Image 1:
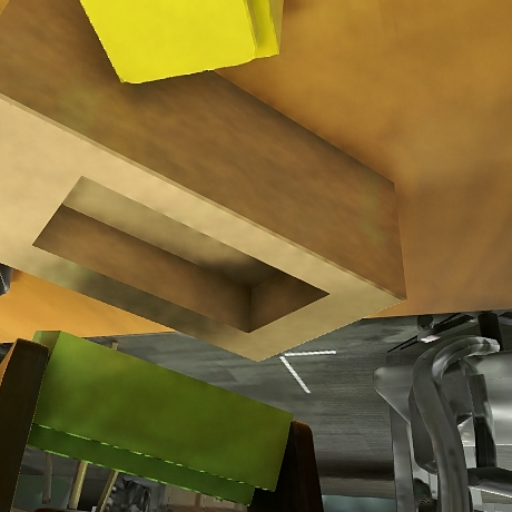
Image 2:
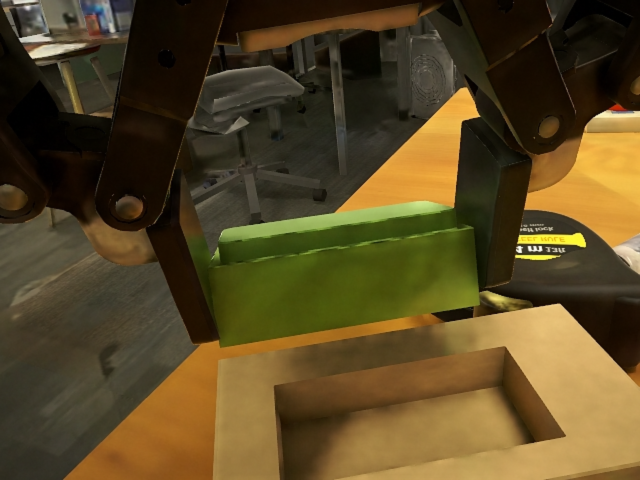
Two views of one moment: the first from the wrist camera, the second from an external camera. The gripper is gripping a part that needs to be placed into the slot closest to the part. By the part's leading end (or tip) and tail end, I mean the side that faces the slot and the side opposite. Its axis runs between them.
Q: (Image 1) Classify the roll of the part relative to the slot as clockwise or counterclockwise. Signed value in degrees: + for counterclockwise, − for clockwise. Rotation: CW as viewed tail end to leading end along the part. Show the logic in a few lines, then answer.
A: Across its leading end, its midline runs from (46, 330) to (260, 405)
Matched to the slot, that would run from (46, 330) to (259, 405)
So it's rolled about 1° counterclockwise
Answer: 1
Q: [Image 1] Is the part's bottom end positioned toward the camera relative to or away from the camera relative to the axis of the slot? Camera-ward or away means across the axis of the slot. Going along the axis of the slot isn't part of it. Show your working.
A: Image 1: leading end at (162, 370), slot at (181, 269)
Image 2: leading end at (343, 308), slot at (406, 408)
Let g be the gap along the axis, d the offset away from image 1's camera, and s the offset to the right in image 1
s ≈ -0.2 mm
In image 1 it looks 26.9 mm out along the axis: 0.86 g + 0.52 d = 26.9
In image 2 it looks -15.9 mm across the axis (right is positive): -0.64 d - 0.77 s = -15.9
Solving: g = 16.1 mm, d = 25.1 mm
Answer: Away
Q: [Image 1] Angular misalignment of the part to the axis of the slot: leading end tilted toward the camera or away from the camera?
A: Toward
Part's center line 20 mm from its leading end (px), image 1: (137, 449)
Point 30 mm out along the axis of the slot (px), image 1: (159, 392)
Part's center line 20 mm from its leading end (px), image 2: (333, 235)
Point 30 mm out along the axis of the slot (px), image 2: (403, 308)
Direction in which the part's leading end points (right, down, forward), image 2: [0.13, 0.98, 0.16]
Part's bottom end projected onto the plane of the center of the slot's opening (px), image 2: (347, 355)
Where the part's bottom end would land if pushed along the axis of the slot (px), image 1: (172, 315)
